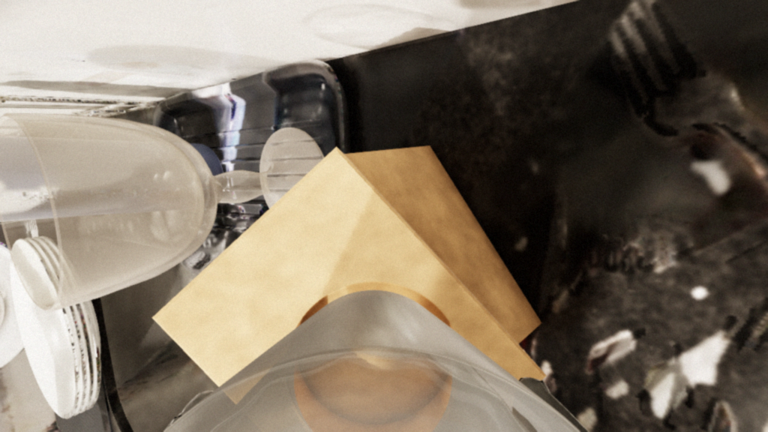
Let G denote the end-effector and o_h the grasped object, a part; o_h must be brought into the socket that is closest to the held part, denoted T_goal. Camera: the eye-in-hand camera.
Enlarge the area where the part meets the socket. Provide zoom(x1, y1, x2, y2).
zoom(230, 102, 560, 432)
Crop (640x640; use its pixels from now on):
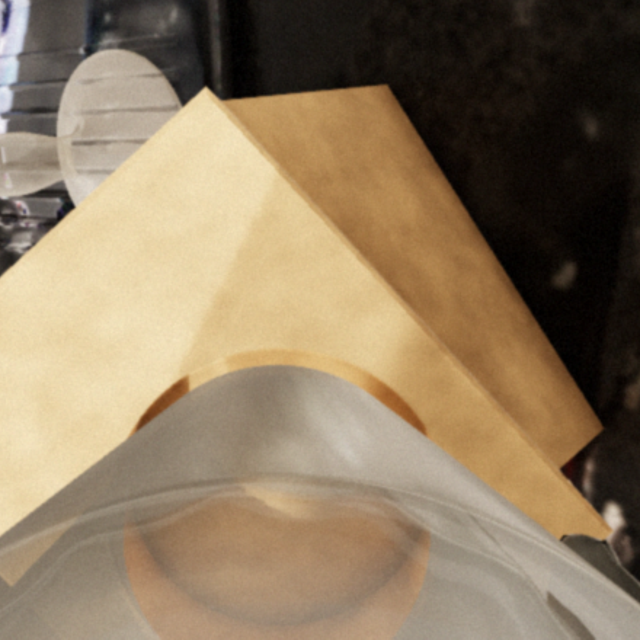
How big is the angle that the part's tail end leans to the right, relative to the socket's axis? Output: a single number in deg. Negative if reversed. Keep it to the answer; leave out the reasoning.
0
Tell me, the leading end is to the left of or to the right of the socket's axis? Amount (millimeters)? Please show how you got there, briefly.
Leading end at [277, 529], socket at [279, 518]
Gap along the axis ≈ 6.1 mm
Pushed straight in, it lands at [277, 518]
Its miss has a component of 1.7 px to the left
Scale that way ≈ 4.81 px/mm
Offset = 1.7 / 4.81 = 0.4 mm
Answer: Left, 0.4 mm
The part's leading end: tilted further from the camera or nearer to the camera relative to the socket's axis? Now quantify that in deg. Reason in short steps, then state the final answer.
If it were straight, the part would be seen about 22° from end-on
It's seen about 11° from end-on
Its tail end leans 22 - 11 = 11° nearer to the camera, so its leading end points further from the camera
Answer: Further, 11 degrees
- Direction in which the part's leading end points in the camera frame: [-0.02, 0.13, 0.99]
